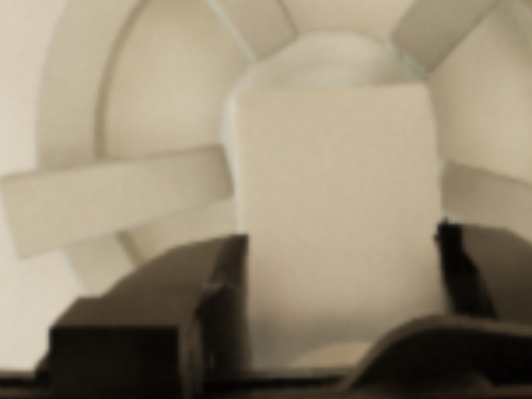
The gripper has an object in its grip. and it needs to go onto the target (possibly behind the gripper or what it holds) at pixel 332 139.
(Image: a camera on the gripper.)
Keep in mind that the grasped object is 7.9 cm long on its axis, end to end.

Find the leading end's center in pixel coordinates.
(333, 172)
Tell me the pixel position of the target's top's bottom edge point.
(332, 219)
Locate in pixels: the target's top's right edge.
(412, 138)
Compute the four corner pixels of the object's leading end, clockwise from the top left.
(231, 91), (428, 82), (426, 243), (245, 252)
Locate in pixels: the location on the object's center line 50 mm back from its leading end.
(347, 345)
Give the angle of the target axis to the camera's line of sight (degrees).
6.0°
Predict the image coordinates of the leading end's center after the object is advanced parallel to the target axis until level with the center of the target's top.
(326, 159)
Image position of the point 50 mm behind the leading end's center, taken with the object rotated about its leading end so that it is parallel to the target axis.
(356, 213)
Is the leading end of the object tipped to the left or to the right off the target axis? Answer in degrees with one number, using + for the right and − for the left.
1.0
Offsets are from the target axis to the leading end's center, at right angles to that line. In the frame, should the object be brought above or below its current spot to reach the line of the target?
Above
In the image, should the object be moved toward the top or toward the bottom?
Top
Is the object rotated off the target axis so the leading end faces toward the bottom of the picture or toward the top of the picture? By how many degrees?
Up, 24.4°
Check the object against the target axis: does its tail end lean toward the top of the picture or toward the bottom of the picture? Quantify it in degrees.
Down, 24.4°
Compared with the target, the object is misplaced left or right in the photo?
Left
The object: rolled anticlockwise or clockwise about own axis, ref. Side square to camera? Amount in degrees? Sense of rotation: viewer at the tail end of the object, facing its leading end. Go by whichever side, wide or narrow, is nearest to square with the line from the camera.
Clockwise, 1.9°
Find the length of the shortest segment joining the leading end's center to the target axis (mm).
4.5 mm
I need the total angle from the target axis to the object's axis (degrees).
24.4°
